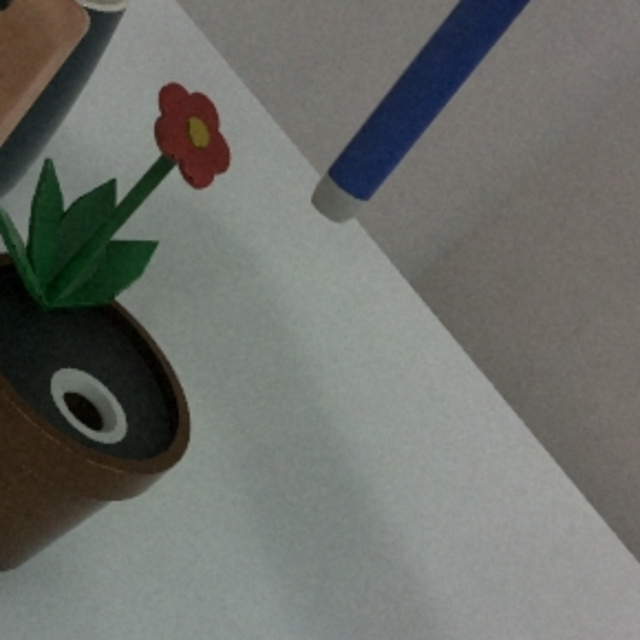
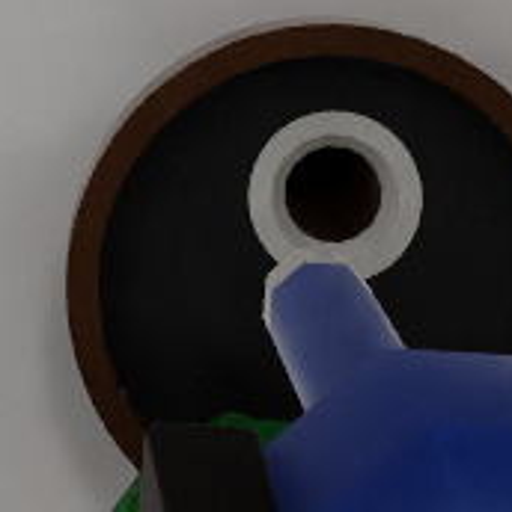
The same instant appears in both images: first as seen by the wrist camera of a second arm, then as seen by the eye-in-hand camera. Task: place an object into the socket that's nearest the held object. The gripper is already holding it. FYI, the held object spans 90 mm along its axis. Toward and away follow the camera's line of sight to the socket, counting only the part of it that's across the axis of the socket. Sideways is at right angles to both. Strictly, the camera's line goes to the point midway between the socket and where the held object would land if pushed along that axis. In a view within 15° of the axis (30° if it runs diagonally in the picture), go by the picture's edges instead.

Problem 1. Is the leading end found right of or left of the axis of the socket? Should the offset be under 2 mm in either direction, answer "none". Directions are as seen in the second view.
Left
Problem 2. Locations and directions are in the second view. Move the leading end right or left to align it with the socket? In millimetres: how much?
Right, 9.8 mm
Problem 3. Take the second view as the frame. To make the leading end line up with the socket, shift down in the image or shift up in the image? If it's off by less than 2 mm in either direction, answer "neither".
Down
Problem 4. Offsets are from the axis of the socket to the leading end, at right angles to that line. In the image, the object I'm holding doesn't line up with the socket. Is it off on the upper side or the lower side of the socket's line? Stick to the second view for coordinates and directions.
upper
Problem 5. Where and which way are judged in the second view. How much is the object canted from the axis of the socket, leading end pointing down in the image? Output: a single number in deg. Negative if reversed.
-6
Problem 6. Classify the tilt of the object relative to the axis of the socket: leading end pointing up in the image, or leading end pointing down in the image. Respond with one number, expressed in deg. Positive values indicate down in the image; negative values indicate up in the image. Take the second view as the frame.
-6
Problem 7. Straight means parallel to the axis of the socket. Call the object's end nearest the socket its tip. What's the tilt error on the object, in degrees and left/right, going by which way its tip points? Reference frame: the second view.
4° left
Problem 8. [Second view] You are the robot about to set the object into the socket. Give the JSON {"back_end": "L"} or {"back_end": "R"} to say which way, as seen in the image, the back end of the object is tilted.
{"back_end": "R"}
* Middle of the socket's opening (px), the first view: (89, 405)
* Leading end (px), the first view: (327, 210)
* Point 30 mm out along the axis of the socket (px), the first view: (169, 322)
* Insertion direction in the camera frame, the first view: [-0.59, 0.60, 0.55]
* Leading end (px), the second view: (310, 291)
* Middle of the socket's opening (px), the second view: (335, 197)
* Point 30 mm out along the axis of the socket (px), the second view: (362, 241)
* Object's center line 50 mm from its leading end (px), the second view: (409, 481)
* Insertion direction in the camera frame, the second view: [0.04, 0.04, 1.00]
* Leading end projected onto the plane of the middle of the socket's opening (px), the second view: (257, 178)
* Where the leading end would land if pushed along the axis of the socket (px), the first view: (121, 414)
